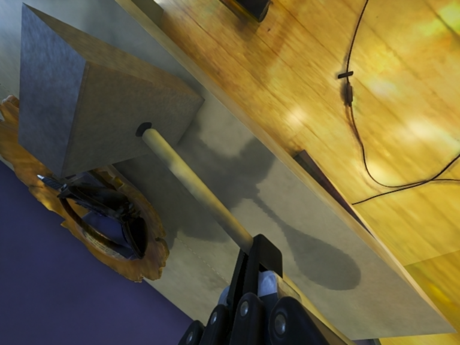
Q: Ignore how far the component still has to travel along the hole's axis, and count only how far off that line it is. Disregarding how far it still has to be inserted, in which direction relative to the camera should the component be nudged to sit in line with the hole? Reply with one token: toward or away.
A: away
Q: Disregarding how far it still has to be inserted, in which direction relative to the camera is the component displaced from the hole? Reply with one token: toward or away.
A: toward
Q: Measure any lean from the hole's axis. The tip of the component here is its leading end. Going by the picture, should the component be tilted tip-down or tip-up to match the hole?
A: tip-down
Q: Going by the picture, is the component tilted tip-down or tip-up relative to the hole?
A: tip-up
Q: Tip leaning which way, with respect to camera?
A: Away from the camera.
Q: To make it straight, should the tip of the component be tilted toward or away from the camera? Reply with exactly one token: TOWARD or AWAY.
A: TOWARD
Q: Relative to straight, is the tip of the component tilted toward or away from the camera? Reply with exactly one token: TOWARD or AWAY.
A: AWAY
